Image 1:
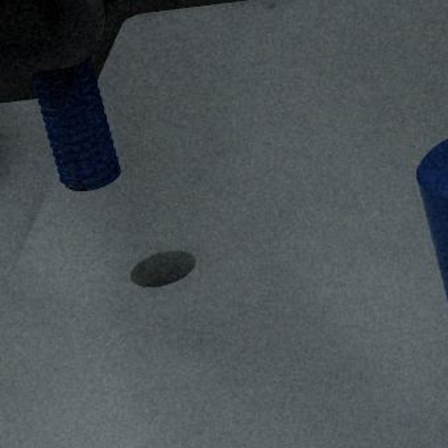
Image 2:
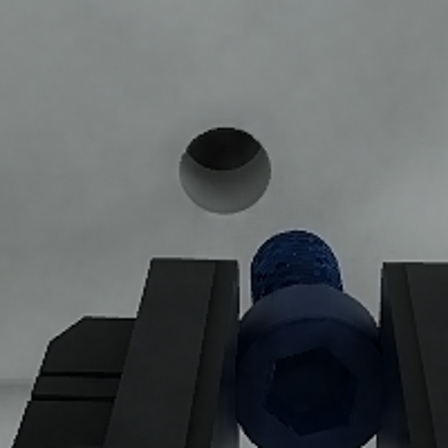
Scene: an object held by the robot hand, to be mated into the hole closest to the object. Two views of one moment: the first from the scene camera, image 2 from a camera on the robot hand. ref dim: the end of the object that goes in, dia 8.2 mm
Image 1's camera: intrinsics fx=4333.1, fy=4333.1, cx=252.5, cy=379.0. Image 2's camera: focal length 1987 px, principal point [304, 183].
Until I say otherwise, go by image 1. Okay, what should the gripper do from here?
Move the object 5.7 mm to the right and 4.3 mm away from the viewer. Then push it straight in.
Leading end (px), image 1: [91, 176]
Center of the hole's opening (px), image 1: [162, 268]
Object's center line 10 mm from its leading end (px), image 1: [72, 110]
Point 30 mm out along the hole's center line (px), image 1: [105, 74]
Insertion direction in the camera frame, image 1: [0.24, 0.83, 0.51]
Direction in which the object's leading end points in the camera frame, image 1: [0.23, 0.83, 0.51]
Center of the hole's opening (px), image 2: [225, 171]
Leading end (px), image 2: [294, 272]
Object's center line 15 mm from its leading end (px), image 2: [303, 333]
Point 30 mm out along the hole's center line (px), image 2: [231, 279]
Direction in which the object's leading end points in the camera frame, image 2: [-0.05, -0.30, 0.95]
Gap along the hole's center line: 18.5 mm
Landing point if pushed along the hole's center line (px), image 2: [285, 206]
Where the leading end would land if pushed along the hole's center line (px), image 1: [126, 295]
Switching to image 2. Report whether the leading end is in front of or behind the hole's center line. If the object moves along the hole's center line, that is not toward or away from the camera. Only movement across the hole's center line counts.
Behind
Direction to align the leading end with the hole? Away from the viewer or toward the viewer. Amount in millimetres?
Toward, 4.4 mm
